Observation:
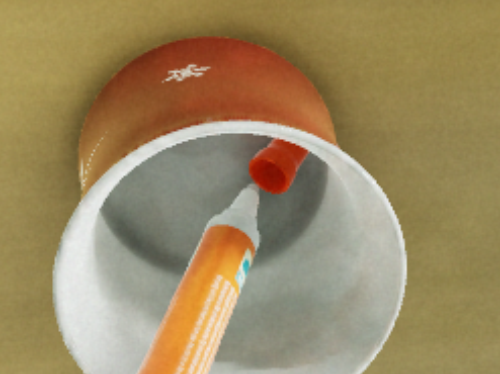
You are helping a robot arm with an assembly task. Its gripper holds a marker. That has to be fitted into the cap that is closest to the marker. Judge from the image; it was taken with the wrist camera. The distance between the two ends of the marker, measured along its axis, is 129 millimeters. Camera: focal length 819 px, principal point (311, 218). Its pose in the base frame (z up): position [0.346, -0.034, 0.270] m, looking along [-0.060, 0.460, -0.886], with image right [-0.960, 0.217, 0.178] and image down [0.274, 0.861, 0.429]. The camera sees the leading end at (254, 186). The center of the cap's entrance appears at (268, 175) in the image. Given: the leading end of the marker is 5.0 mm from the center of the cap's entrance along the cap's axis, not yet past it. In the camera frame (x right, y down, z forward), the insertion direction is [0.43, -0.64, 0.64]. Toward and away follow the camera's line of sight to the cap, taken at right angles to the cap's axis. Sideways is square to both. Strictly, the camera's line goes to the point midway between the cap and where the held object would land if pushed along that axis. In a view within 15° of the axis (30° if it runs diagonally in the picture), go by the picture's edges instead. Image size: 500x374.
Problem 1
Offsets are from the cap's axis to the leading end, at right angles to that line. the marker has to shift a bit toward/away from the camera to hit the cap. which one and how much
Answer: toward, 3.1 mm
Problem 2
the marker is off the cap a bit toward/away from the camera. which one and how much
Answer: away, 3.1 mm
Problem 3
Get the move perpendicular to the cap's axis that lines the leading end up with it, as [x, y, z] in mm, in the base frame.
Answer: [-2.5, -0.8, 2.2]
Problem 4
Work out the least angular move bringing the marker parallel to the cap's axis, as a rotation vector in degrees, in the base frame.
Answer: [-3, 15, -1]
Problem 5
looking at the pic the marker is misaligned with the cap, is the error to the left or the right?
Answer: to the left
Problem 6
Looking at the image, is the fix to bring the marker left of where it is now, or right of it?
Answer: The fix is to bring it right.
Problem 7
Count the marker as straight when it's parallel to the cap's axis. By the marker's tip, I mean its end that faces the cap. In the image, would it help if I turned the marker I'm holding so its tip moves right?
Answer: Yes
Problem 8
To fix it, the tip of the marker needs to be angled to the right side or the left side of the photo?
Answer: It needs to be angled to the right side.
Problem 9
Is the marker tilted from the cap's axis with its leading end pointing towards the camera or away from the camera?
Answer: Away
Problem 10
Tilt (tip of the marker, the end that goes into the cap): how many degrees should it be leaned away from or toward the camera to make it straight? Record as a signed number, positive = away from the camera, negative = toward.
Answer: -12°
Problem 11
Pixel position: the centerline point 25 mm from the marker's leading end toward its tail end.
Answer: (233, 234)
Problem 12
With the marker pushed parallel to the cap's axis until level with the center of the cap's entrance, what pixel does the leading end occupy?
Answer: (261, 177)
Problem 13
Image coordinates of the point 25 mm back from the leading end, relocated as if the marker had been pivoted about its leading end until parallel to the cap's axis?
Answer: (215, 236)
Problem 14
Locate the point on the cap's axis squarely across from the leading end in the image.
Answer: (261, 185)
